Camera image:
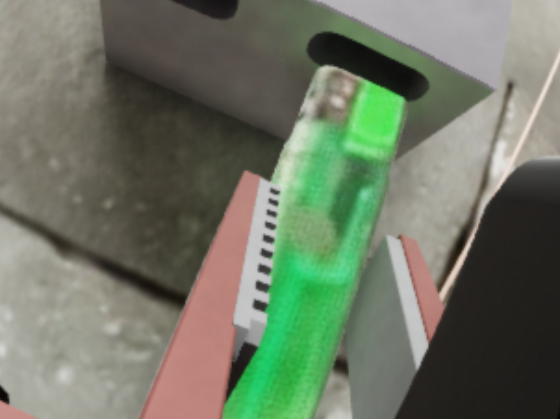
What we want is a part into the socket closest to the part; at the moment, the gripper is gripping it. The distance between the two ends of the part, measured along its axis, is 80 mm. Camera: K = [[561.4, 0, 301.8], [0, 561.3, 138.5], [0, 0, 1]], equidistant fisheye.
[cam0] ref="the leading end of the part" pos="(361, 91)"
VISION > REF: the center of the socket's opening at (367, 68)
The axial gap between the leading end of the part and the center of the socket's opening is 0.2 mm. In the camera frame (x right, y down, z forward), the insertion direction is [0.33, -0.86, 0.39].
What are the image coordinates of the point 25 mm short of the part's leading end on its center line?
(326, 195)

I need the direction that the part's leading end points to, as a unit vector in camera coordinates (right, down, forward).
[0.32, -0.87, 0.38]

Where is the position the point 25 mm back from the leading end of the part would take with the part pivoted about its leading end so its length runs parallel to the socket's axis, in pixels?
(325, 195)

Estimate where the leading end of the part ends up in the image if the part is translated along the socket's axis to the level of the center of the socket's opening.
(361, 90)

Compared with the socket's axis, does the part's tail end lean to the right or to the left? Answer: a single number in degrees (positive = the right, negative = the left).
+1

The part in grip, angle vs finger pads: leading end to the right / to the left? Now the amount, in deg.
0 degrees

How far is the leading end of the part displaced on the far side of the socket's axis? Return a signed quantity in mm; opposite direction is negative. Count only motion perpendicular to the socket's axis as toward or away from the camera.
+9
